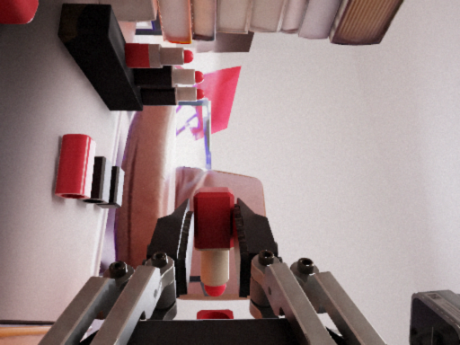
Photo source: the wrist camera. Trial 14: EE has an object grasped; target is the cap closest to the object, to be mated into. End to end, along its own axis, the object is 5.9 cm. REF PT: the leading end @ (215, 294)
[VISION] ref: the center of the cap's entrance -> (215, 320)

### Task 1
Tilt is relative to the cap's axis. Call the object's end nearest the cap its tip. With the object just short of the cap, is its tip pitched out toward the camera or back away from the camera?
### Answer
Out toward the camera
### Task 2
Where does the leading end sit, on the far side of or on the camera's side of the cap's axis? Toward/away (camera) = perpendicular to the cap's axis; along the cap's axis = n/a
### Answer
far side
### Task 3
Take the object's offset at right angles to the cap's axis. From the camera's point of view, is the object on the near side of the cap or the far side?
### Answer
The far side.
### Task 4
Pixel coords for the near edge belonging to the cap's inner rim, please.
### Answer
(215, 330)
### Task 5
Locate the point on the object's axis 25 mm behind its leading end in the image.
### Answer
(214, 251)
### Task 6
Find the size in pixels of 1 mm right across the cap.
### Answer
1.8
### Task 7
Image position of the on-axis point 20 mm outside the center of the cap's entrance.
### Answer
(214, 286)
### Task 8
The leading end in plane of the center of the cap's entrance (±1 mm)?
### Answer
no
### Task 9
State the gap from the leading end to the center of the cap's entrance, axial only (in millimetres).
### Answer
12.7
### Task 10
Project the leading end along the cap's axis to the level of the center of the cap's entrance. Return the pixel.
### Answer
(215, 315)
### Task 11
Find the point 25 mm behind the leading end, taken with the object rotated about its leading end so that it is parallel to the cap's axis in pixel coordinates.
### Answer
(214, 252)
